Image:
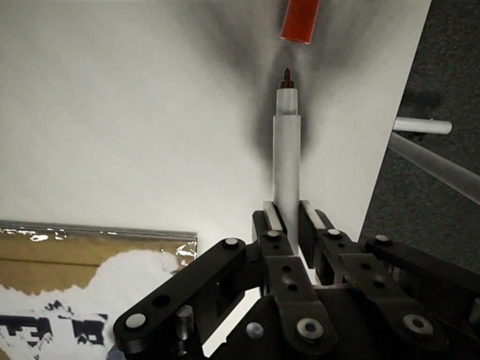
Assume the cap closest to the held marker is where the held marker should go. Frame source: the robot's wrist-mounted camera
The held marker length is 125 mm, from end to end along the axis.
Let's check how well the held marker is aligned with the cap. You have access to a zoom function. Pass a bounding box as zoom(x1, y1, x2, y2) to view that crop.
zoom(230, 20, 340, 130)
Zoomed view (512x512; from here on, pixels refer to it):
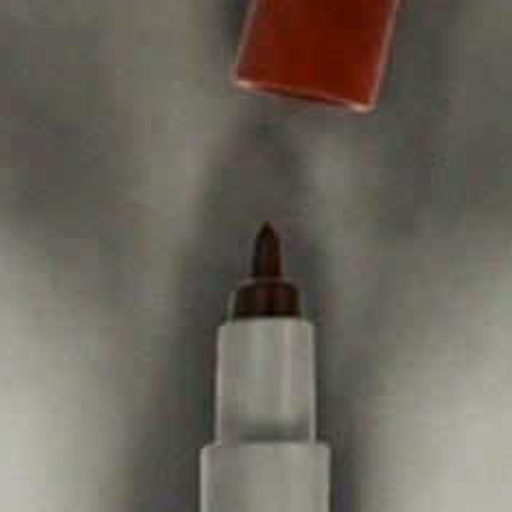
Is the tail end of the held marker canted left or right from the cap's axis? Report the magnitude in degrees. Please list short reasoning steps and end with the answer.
Leading end at x=266, y=219
30 mm back along its center line: x=264, y=480
If it were straight, that would be at x=205, y=470
The difference has a component of 58.2 px right
At about 8.19 px/mm, that's 58.2 / 8.19 = 7.1 mm
Its tail end leans asin(7.1 / 30) = 14° that way, so its leading end points left
So: Right, 14°
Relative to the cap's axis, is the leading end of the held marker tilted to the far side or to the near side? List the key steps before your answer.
If it were straight, the held marker would be seen about 91° from end-on
It's seen about 75° from end-on
Its tail end leans 91 - 75 = 16° to the near side, so its leading end points to the far side
So: Far side
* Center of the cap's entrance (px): x=301, y=96
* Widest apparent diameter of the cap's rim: 105 px
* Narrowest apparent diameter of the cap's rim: 8 px
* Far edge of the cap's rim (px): x=300, y=99
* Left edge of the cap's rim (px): x=250, y=85
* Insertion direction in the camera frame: [0.19, -0.90, -0.40]
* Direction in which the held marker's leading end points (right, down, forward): [-0.01, -0.99, -0.11]
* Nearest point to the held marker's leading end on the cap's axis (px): x=271, y=220
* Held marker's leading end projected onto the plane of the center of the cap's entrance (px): x=297, y=93
